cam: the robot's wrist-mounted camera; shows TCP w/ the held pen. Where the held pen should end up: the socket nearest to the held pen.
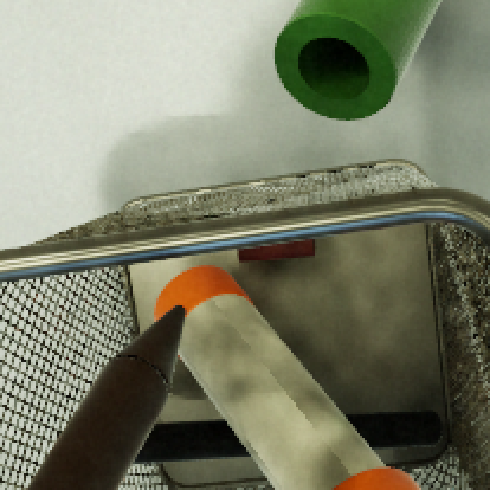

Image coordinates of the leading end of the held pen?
(180,309)
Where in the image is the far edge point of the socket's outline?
(319,94)
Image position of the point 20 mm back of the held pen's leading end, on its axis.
(126,398)
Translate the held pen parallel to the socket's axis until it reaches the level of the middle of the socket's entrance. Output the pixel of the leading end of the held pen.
(308,88)
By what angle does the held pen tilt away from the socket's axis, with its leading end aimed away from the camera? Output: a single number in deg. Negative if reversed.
6
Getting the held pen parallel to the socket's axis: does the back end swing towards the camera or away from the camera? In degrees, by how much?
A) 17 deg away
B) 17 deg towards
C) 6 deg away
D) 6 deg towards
C
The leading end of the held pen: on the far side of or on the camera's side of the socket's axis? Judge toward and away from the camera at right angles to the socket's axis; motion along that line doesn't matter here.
far side
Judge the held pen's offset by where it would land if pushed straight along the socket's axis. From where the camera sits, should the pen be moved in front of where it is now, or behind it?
in front
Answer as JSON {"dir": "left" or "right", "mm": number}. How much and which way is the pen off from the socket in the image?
{"dir": "left", "mm": 2.2}
